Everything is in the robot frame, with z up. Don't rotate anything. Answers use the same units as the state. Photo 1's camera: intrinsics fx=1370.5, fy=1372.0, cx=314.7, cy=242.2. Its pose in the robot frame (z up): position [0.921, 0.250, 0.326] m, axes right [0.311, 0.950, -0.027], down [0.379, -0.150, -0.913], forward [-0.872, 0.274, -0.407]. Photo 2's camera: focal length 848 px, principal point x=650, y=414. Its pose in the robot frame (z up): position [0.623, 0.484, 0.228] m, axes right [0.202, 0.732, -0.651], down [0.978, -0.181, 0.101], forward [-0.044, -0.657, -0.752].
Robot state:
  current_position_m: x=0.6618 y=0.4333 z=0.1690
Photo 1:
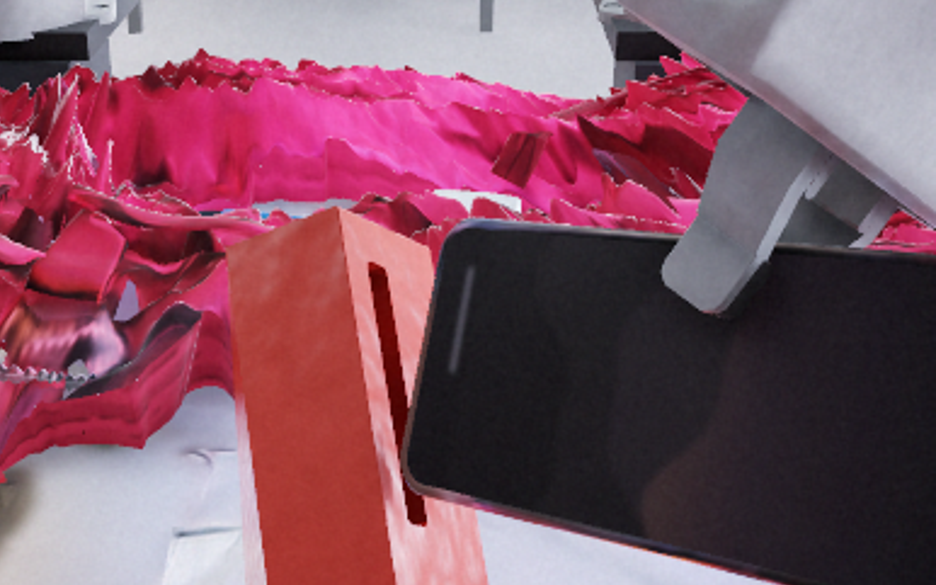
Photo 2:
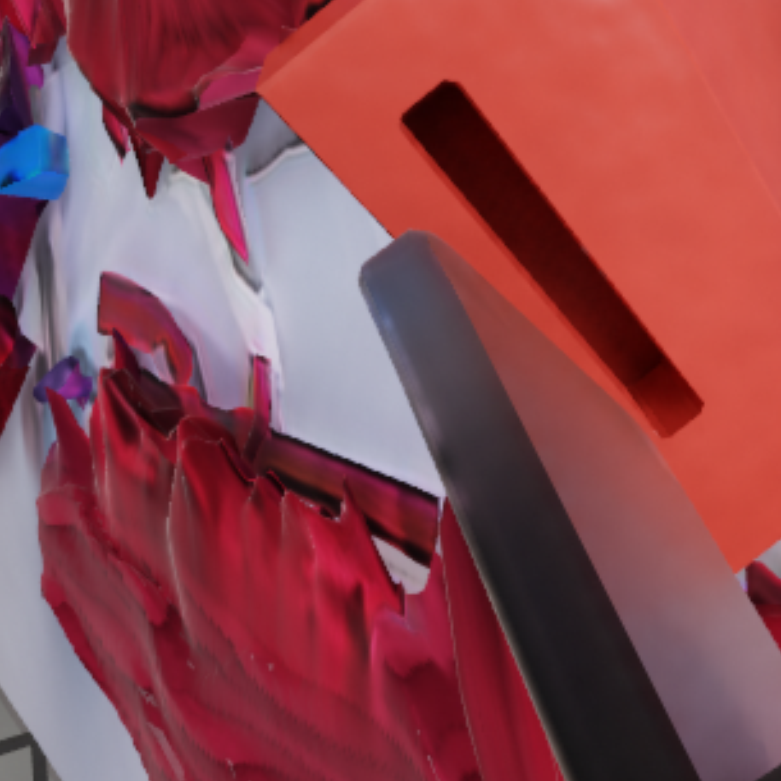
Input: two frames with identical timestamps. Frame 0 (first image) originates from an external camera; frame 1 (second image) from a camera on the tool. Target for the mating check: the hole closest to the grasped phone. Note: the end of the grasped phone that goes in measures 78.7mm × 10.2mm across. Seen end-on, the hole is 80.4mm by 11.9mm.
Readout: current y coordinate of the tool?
0.4333
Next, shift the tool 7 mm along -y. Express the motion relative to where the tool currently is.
x=0.0000 y=-0.0070 z=0.0000
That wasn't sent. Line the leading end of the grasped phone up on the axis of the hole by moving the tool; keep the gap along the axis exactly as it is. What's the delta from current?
x=-0.0025 y=0.0085 z=-0.0100
